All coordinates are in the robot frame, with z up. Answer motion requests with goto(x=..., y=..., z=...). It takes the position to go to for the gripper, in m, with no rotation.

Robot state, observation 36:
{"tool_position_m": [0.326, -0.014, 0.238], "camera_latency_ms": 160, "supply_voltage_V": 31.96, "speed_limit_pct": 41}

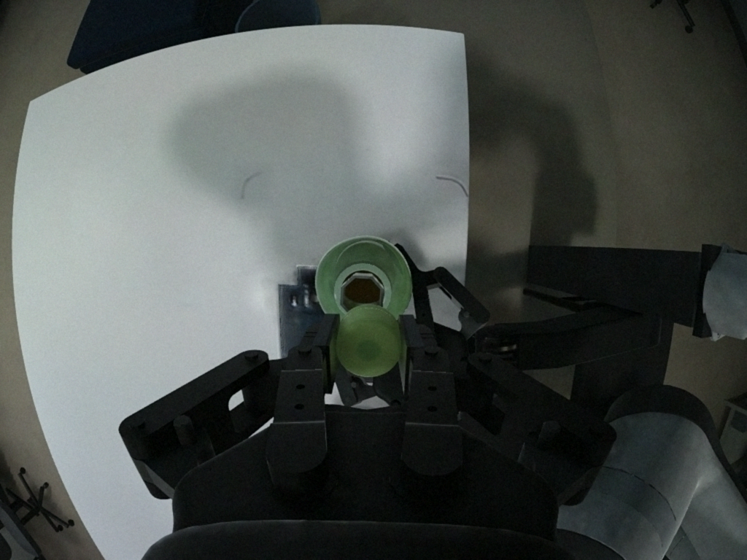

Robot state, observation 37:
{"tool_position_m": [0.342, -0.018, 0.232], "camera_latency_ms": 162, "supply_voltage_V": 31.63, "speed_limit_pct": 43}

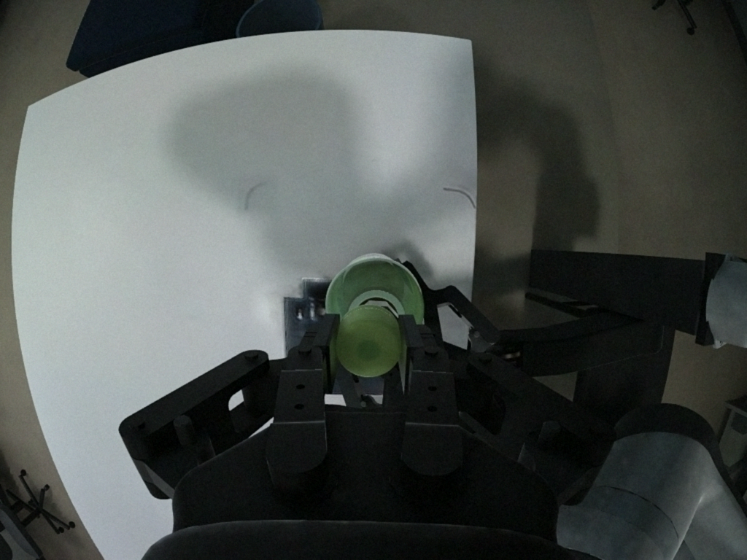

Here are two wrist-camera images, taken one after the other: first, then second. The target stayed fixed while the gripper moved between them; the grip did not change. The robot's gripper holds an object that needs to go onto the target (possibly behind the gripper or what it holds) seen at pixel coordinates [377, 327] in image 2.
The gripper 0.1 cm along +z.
goto(x=0.342, y=-0.018, z=0.233)
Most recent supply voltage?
31.63 V
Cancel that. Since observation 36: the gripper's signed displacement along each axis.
[0.016, -0.004, -0.006]
